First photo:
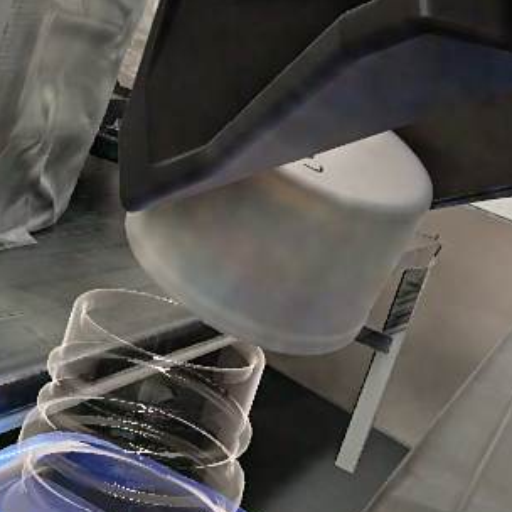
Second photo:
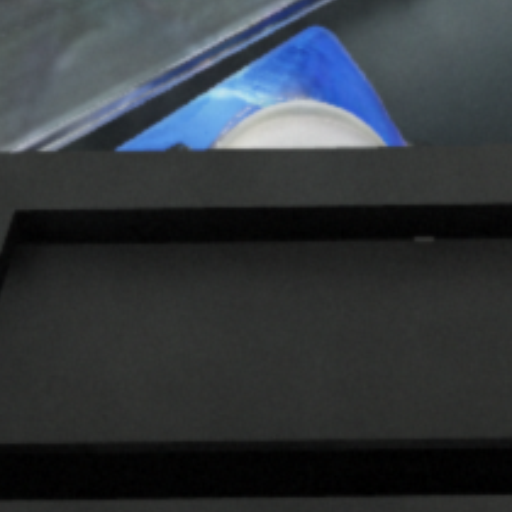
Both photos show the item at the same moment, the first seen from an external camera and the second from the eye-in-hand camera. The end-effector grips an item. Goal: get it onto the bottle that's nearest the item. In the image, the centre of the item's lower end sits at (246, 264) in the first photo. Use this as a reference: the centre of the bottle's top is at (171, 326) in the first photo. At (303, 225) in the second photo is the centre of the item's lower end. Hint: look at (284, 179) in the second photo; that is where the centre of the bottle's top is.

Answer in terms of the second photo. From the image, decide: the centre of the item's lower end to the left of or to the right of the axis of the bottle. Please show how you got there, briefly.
Leading end at (303, 225), bottle at (284, 179)
Gap along the axis ≈ 15.3 mm
Pushed straight on, it lands at (295, 239)
Its miss has a component of 10.4 px to the right
Scale that way ≈ 5.0 px/mm
Offset = 10.4 / 5.0 = 2.1 mm
Answer: right
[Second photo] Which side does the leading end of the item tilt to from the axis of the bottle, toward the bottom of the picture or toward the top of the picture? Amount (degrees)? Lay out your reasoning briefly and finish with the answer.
Leading end at (303, 225)
10 mm back along its center line: (303, 237)
If it were straight, that would be at (308, 214)
The difference has a component of 22.3 px toward the bottom of the picture
At about 6.92 px/mm, that's 22.3 / 6.92 = 3.2 mm
Its tail end leans asin(3.2 / 10) = 19° that way, so its leading end points toward the top of the picture
Answer: up, 19°
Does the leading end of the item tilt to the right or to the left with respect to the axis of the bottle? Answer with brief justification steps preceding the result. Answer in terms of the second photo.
Leading end at (303, 225)
10 mm back along its center line: (303, 237)
If it were straight, that would be at (308, 214)
The difference has a component of 5.2 px to the left
At about 5.8 px/mm, that's 5.2 / 5.8 = 0.9 mm
Its tail end leans asin(0.9 / 10) = 5° that way, so its leading end points to the right
Answer: right
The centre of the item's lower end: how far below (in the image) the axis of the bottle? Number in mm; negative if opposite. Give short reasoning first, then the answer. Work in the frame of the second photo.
Leading end at (303, 225), bottle at (284, 179)
Gap along the axis ≈ 15.3 mm
Pushed straight on, it lands at (295, 239)
Its miss has a component of 59.8 px toward the bottom of the picture
Scale that way ≈ 5.88 px/mm
Offset = 59.8 / 5.88 = 10.2 mm
Answer: 10.2
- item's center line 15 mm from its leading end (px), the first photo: (288, 187)
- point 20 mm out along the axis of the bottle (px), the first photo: (209, 212)
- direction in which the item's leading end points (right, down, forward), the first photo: [-0.42, 0.80, 0.43]
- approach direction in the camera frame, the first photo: [-0.32, 0.94, 0.14]
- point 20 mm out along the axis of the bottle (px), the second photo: (293, 155)
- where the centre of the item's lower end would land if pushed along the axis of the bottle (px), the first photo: (215, 354)
